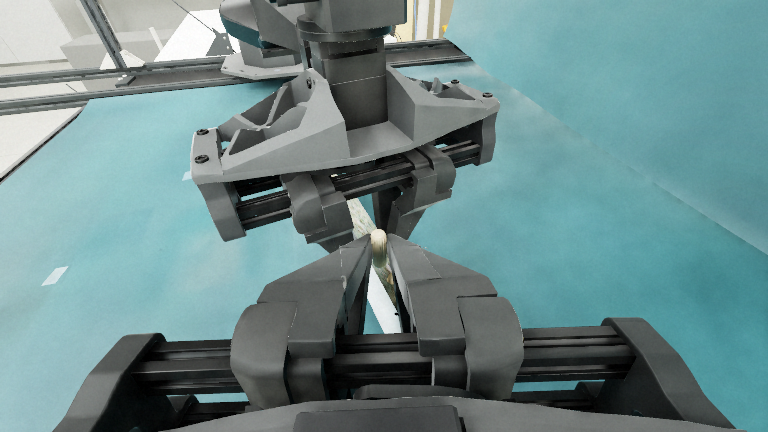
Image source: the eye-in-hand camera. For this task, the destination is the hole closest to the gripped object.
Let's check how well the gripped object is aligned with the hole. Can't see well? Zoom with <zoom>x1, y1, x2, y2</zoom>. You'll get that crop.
<zoom>330, 210, 430, 310</zoom>
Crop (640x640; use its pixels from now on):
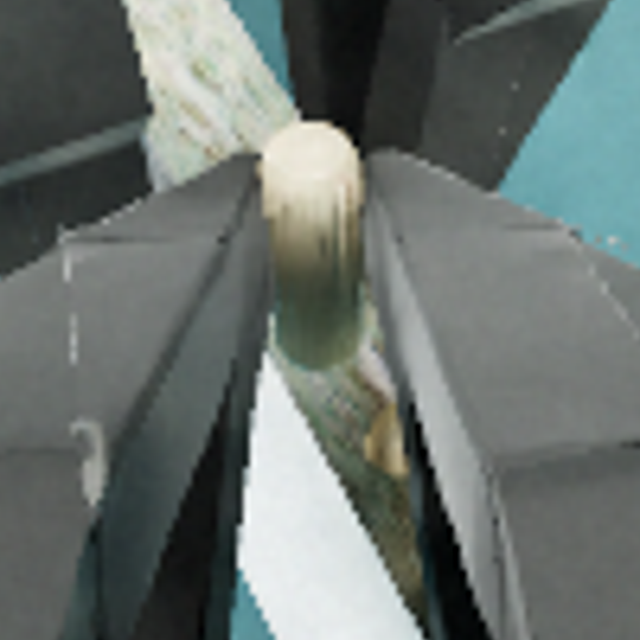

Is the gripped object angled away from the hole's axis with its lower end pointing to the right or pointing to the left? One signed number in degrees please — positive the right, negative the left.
0

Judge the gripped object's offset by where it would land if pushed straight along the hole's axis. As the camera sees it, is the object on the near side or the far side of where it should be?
the far side

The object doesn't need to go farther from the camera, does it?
No, it doesn't.

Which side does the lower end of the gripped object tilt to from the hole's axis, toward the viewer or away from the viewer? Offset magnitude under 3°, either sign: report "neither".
neither
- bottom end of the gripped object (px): [319, 347]
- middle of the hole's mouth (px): [409, 437]
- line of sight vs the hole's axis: 37°
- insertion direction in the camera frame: [0.02, 0.75, 0.66]
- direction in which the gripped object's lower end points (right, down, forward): [0.03, 0.74, 0.67]
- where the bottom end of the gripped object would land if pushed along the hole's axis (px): [323, 417]
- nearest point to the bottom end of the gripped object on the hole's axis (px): [409, 366]
